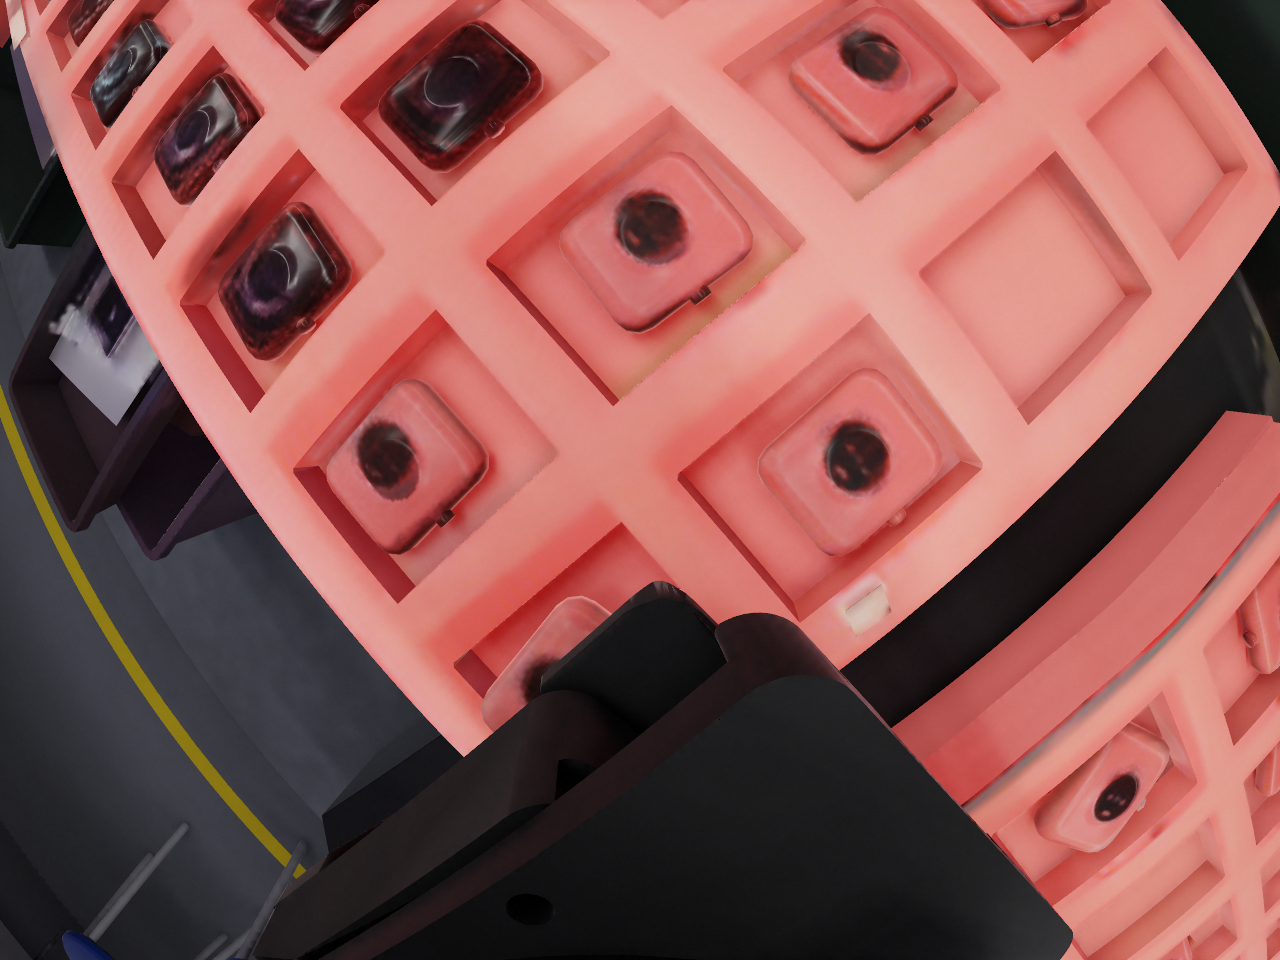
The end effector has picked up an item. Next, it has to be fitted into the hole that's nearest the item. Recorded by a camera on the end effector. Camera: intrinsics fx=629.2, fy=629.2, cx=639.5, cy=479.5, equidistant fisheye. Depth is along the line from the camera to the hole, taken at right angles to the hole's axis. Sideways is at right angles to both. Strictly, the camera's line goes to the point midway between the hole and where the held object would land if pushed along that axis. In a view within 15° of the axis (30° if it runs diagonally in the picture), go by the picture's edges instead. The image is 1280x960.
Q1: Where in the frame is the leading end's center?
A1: [579, 688]

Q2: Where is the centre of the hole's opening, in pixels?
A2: [593, 667]

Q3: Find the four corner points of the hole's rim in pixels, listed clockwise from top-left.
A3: [450, 664], [621, 520], [748, 662], [571, 786]

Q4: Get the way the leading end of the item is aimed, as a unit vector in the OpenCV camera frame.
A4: [-0.01, -0.07, 1.00]

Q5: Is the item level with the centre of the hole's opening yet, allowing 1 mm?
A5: no

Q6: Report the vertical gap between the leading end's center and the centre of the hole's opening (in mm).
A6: 8.7 mm

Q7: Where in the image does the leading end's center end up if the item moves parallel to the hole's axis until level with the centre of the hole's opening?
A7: [584, 674]

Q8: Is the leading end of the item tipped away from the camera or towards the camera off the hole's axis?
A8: away

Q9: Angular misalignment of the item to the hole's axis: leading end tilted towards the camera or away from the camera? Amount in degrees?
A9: away, 5 deg

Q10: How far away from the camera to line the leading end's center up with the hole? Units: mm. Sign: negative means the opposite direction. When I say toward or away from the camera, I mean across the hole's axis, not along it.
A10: -2.8

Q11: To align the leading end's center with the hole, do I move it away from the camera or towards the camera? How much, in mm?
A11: towards, 2.8 mm

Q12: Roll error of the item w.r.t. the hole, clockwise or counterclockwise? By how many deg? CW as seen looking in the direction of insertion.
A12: counterclockwise, 10 deg

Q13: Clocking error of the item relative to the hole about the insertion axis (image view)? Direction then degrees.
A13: CCW 10 deg

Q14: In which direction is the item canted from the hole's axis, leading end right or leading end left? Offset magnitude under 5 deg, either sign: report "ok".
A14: ok
